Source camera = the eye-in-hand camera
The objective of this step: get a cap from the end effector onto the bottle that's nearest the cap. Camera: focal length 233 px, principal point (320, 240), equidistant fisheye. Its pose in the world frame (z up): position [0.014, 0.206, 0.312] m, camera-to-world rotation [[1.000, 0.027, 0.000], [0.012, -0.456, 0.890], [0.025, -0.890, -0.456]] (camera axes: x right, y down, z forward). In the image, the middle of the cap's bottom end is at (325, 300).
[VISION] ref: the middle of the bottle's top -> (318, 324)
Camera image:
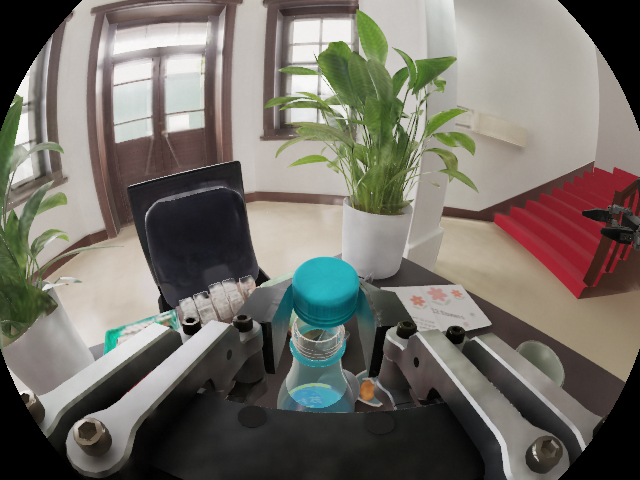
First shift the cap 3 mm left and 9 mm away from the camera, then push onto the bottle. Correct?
Not yet. That move goes the wrong way. Tilt the cap's upper end 10.7 degrees away from the camera, pivoting on its bottom. Shift the cap 3 mm left and 9 mm towards the camera. Then guide it straight on.

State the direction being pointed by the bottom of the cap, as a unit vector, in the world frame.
[0.01, 0.19, -0.98]

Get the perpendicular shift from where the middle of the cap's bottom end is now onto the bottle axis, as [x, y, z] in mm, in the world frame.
[-3.0, -8.8, 0.0]

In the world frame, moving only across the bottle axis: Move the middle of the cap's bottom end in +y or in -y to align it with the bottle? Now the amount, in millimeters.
9 mm -y

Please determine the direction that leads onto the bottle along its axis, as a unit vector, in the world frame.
[0.00, 0.00, -1.00]
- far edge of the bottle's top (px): (319, 307)
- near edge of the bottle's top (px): (317, 344)
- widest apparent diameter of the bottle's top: 50 px
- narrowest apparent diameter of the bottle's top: 36 px
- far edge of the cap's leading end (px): (325, 277)
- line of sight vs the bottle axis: 42.1 degrees
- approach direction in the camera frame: [-0.02, 0.89, 0.46]
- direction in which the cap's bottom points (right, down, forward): [-0.01, 0.79, 0.61]
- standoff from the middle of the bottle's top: 8 mm
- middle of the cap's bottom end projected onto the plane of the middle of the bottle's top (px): (324, 312)
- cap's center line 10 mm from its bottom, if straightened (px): (325, 284)
